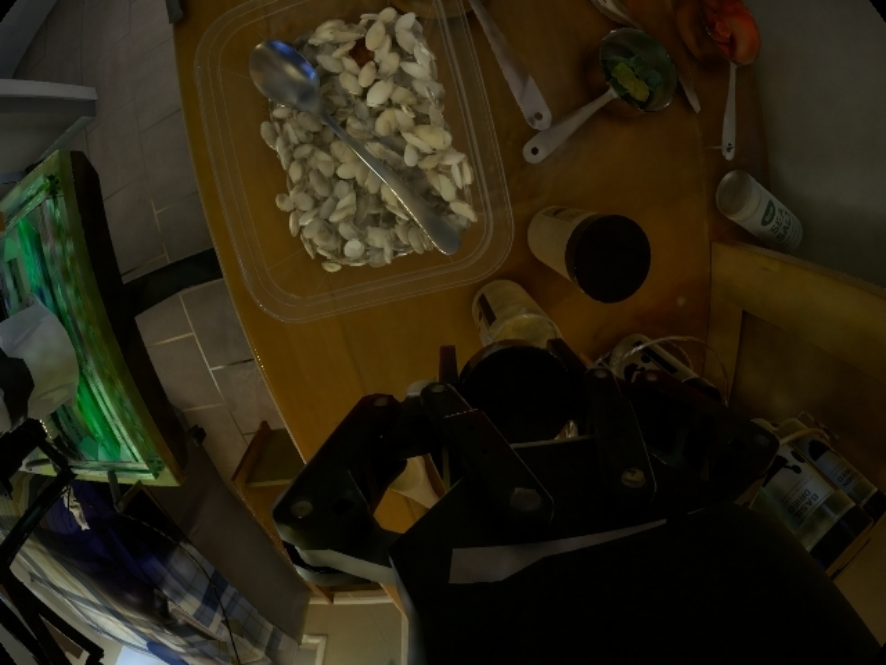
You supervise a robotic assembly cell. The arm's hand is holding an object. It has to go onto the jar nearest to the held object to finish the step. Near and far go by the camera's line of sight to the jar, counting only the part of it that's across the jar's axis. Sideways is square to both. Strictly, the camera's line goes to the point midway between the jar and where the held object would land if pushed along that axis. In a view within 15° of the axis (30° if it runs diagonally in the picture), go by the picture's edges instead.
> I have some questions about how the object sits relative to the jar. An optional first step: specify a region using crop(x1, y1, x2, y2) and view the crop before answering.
crop(350, 270, 580, 500)
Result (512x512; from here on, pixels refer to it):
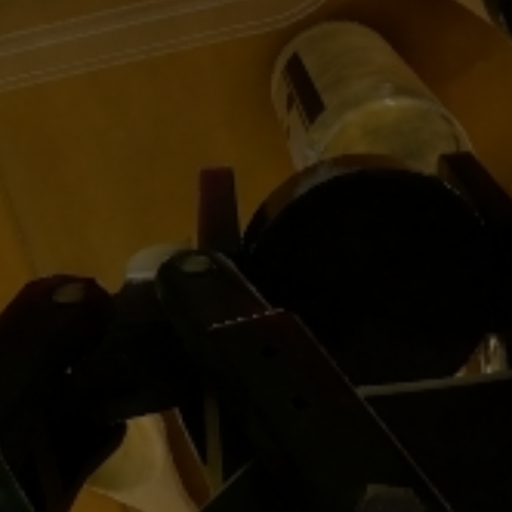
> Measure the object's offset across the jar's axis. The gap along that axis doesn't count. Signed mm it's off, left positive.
14.9 mm
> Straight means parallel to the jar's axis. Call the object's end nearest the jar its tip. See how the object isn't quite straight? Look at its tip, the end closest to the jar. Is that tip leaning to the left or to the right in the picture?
Left
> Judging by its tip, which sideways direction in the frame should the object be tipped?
Right
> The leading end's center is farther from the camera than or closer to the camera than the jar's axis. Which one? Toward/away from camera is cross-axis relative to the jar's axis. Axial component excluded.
Closer
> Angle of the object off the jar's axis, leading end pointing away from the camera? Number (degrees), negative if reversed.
10
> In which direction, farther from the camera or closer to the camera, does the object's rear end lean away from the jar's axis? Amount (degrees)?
Closer, 10°
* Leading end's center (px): (357, 274)
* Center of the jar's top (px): (405, 204)
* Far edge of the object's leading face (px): (408, 367)
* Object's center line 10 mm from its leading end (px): (371, 295)
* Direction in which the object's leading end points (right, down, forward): [-0.05, -0.19, 0.98]
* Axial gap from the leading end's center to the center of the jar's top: 39.7 mm
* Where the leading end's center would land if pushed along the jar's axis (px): (319, 181)
